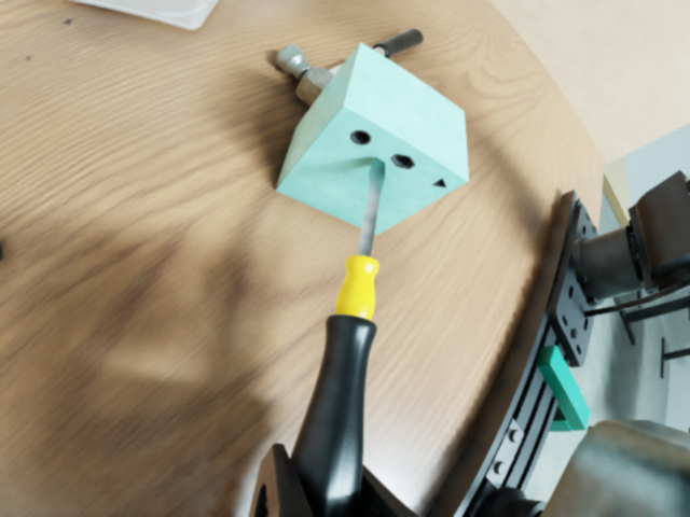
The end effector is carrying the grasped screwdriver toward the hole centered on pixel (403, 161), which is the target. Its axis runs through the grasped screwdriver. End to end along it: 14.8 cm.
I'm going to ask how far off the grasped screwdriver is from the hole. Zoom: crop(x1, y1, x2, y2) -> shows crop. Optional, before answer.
crop(340, 130, 450, 240)
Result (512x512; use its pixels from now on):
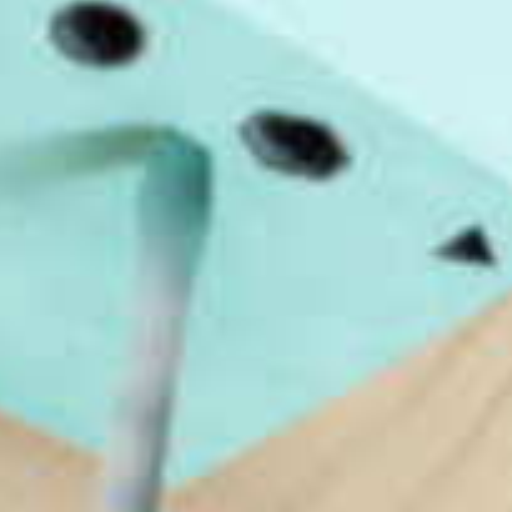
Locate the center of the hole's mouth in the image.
(295, 145)
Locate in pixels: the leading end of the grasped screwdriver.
(186, 138)
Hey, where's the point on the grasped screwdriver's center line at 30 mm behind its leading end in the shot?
(137, 428)
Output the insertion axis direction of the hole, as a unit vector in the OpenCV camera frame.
[0.16, -0.90, 0.42]
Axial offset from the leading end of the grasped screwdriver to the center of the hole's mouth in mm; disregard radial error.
1.2 mm
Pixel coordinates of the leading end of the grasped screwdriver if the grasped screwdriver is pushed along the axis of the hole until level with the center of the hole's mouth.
(188, 129)
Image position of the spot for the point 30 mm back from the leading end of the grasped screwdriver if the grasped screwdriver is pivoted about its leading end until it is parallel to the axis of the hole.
(146, 416)
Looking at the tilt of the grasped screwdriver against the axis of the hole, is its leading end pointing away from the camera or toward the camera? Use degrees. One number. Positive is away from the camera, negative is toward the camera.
-4.2
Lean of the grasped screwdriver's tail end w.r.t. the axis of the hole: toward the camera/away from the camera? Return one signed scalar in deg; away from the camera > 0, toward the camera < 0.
4.2
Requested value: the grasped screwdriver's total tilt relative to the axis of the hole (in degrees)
4.4 deg
